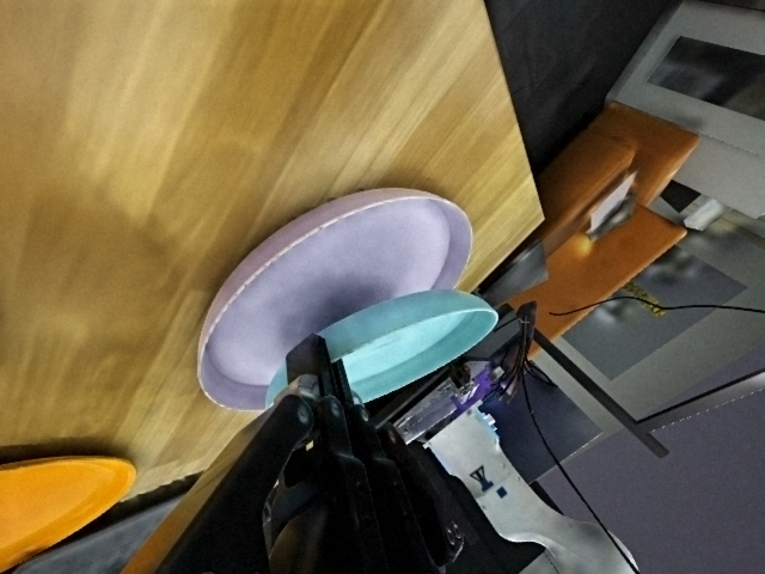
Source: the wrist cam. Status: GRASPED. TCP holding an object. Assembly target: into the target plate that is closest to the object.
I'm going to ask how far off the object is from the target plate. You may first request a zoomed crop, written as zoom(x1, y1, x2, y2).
zoom(70, 40, 530, 500)
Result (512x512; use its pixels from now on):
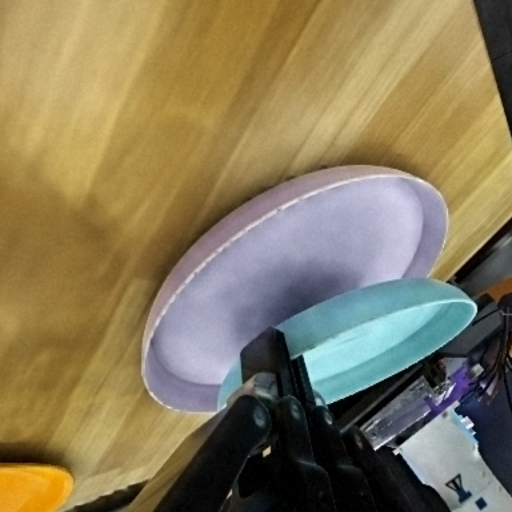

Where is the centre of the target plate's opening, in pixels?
(327, 316)

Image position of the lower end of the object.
(344, 341)

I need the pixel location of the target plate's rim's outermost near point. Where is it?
(261, 221)

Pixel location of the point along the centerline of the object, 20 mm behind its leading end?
(355, 367)

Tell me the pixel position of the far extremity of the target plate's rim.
(352, 353)

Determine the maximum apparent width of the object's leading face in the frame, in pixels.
236 px

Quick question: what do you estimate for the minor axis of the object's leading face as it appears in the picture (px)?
71 px

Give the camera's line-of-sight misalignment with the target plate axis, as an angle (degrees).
65°

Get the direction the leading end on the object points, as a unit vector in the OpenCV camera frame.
[-0.38, -0.80, 0.46]

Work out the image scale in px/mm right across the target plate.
1.3

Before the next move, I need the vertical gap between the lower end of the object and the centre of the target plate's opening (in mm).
25.3 mm

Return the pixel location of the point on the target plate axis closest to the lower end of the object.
(344, 341)

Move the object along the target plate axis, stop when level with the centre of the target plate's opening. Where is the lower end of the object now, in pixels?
(327, 316)

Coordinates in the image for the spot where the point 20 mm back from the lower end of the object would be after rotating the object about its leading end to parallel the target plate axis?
(360, 364)

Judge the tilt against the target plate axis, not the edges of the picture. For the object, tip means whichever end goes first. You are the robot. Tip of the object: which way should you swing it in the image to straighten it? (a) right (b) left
b

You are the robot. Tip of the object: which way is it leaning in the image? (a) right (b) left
a

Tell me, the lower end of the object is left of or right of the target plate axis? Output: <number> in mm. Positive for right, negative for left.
0.2

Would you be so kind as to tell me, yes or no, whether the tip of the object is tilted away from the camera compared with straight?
No

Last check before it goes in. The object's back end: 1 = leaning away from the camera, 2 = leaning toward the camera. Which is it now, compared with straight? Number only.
1

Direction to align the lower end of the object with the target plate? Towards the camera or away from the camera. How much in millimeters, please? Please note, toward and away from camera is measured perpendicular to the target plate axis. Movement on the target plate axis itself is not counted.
Can't tell exactly from this view: somewhere between 7.0 mm towards and 4.0 mm away. A closer look or another angle would help.
